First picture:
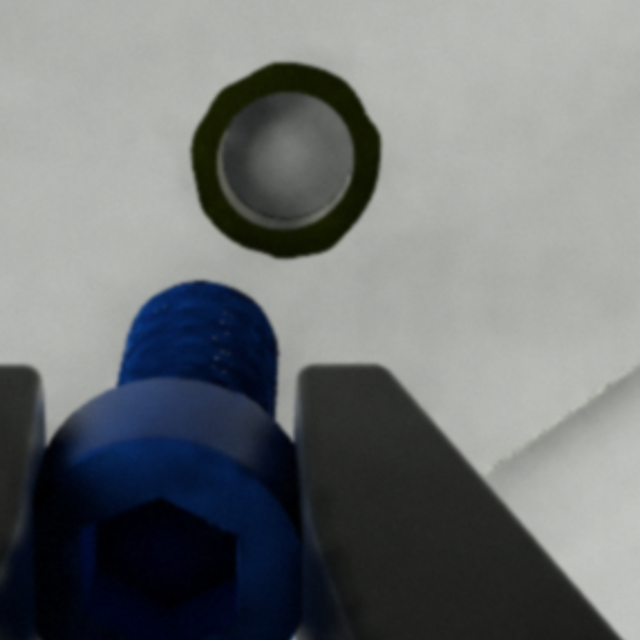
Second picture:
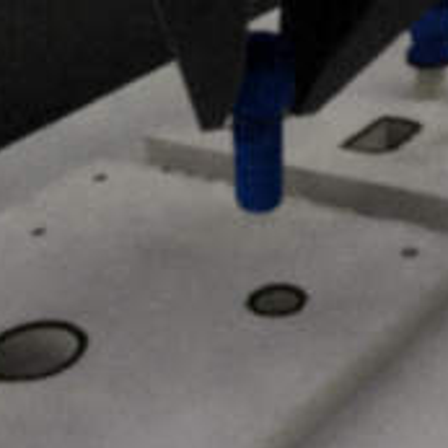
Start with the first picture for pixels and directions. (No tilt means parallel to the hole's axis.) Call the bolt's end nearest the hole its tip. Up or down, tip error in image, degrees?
Up 12.4°
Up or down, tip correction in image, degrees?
Down 12.4°
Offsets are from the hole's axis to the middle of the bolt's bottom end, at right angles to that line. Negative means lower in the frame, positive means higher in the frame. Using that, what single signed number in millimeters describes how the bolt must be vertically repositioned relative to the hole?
+8.5 mm
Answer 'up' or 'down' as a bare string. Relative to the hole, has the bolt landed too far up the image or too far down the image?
down
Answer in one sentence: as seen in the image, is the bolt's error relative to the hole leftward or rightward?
Its error is leftward.
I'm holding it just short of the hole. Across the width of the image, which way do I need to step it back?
To the right.
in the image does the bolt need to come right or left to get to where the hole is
right
